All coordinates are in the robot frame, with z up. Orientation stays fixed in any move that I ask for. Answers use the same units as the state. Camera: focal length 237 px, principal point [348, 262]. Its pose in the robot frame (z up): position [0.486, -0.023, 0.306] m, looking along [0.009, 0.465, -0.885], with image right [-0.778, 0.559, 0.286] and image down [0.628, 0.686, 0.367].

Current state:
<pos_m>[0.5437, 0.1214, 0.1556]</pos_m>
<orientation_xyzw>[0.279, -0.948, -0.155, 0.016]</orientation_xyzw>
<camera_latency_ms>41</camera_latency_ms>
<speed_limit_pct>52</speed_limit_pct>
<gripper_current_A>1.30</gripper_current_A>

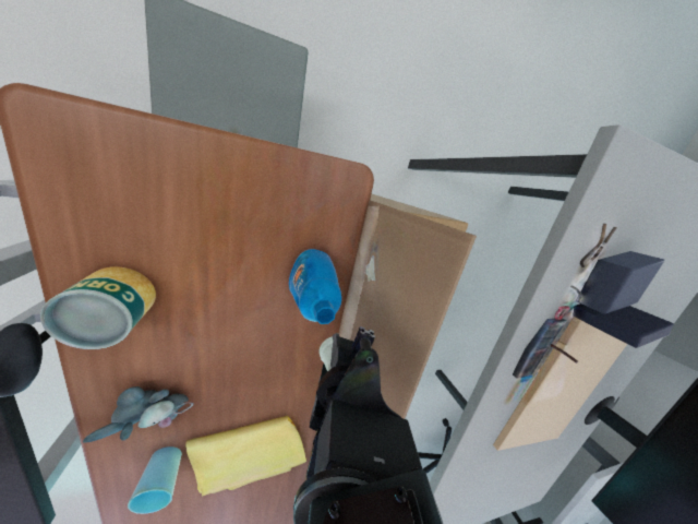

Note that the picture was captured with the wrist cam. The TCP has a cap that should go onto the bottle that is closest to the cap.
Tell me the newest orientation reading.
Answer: [0.279, -0.948, -0.155, 0.016]
